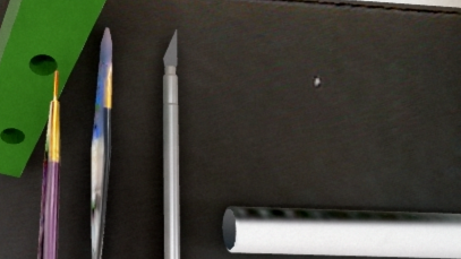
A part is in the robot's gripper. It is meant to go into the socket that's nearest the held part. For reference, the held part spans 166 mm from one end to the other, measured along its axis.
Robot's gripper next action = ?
Swing the part's back end 14° towards the camera, pivoting on its leading end. Move the part 5.2 mm left and 3.0 mm away from the camera. Then push it straight in.
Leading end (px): [56, 71]
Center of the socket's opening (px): [43, 65]
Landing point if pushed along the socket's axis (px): [57, 60]
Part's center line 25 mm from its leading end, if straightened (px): [53, 121]
